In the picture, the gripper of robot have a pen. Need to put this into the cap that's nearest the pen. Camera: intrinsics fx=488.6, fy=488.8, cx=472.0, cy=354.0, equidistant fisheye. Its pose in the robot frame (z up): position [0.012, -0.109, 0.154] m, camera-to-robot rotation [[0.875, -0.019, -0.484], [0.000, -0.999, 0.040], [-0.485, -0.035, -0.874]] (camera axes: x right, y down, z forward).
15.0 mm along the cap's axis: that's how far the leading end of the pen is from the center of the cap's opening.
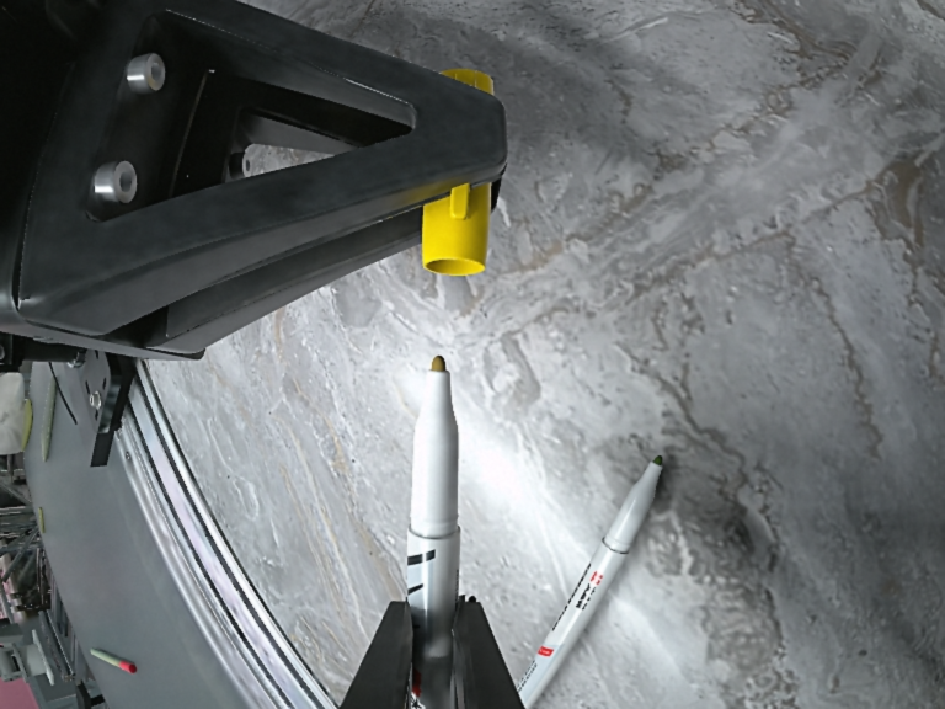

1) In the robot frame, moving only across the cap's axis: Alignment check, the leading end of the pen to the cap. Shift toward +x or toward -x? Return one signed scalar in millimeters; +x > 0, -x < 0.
3.4
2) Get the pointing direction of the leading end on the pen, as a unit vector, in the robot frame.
[0.09, 0.99, 0.07]
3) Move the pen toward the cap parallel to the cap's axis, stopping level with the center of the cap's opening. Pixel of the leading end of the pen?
(442, 271)
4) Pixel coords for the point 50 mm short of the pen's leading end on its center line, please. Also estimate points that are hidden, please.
(432, 605)
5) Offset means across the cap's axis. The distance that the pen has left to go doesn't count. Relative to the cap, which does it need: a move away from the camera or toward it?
toward
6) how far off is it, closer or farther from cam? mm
farther, 3.2 mm
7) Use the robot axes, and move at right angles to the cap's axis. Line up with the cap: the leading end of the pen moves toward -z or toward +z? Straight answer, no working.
+z
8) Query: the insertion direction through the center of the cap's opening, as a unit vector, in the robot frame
[0.00, 1.00, -0.07]
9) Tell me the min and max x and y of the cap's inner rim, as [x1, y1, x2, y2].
[426, 259, 481, 274]
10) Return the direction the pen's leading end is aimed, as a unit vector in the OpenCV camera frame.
[0.04, -1.00, -0.06]
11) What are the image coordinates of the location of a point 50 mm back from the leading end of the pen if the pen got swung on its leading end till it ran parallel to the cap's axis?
(431, 625)
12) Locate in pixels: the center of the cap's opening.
(454, 267)
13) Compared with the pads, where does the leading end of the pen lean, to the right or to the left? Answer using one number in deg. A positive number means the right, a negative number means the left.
-1
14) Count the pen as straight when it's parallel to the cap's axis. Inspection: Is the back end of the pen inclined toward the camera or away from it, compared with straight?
The back end is inclined 9° away from the camera.
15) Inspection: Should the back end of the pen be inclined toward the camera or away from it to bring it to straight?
The back end should be inclined 9° toward the camera.
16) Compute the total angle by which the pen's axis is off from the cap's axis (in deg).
9°
